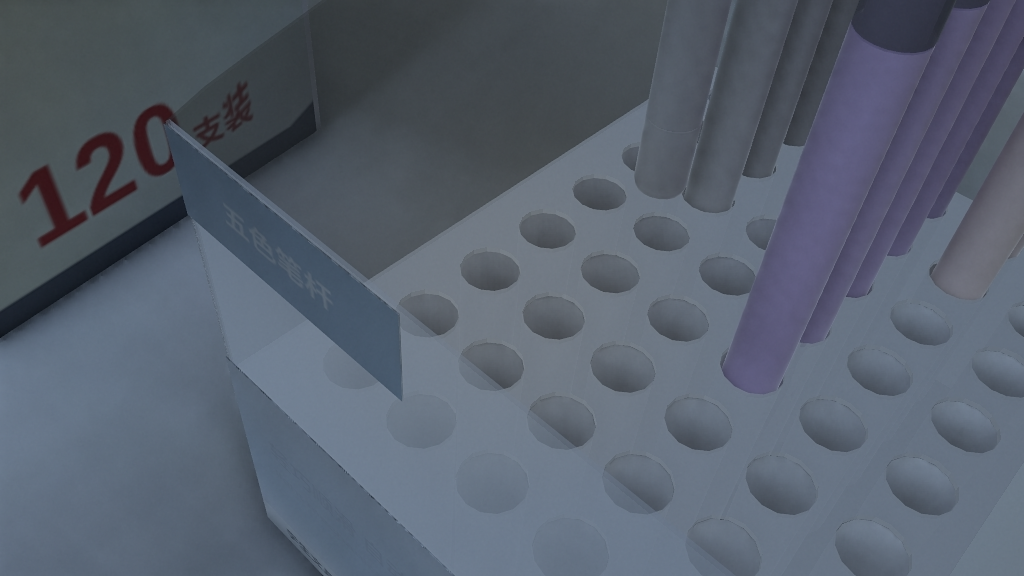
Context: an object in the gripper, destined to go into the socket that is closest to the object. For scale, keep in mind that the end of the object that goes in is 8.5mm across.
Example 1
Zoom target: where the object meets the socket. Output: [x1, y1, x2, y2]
[450, 20, 770, 340]
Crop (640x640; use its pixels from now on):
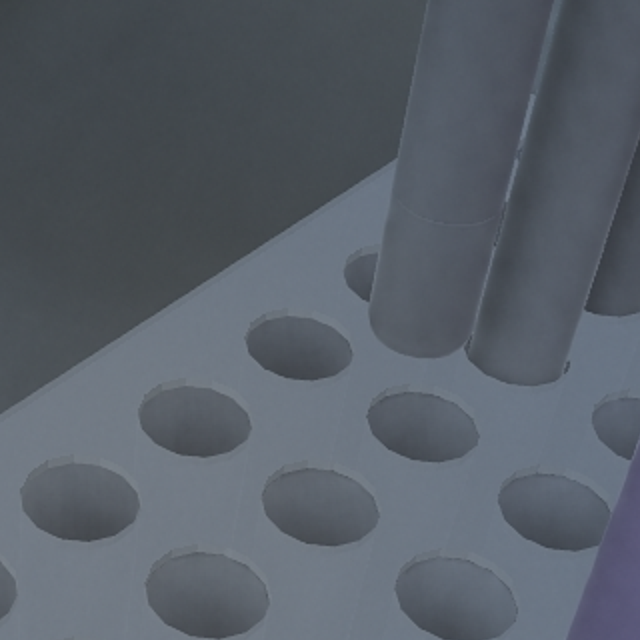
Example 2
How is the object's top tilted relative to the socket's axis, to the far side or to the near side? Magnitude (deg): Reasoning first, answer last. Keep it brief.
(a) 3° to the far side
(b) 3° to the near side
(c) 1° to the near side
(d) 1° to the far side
If it were straight, the object would be seen about 51° from end-on
It's seen about 54° from end-on
Its top leans 54 - 51 = 3° to the far side, so its leading end points to the near side
Final answer: a
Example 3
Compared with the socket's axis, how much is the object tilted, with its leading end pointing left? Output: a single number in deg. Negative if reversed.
-1
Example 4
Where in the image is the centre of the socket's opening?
(423, 422)
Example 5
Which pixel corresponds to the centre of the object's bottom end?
(417, 333)
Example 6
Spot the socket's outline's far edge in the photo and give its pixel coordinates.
(432, 385)
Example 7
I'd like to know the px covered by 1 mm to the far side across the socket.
7.9
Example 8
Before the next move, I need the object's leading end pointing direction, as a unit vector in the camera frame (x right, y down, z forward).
[-0.07, 0.72, 0.69]
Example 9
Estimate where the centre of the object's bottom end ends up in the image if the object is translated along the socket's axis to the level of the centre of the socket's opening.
(397, 419)
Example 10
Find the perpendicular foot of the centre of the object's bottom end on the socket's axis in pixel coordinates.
(445, 335)
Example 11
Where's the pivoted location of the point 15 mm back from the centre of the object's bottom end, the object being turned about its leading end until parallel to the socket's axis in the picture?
(453, 180)
